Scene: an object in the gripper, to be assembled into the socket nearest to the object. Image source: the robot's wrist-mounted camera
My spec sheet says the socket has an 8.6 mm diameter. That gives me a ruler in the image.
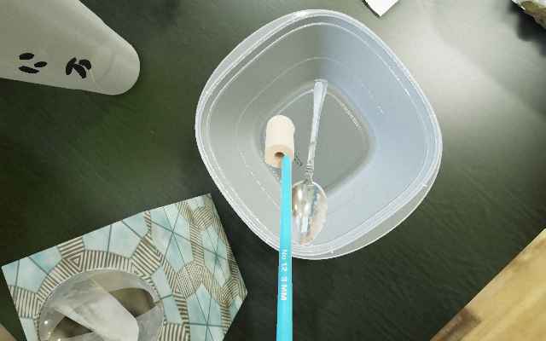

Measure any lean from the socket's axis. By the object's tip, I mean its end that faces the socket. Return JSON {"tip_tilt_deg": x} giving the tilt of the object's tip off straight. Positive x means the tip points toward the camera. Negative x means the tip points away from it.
{"tip_tilt_deg": 2.1}
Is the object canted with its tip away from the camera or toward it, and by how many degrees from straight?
Tip toward the camera, 2.1°
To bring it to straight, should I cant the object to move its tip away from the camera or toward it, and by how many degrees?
Tip away from the camera, 2.1°
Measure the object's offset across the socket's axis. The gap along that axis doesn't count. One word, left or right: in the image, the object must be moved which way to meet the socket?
left
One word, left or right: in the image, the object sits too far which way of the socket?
right
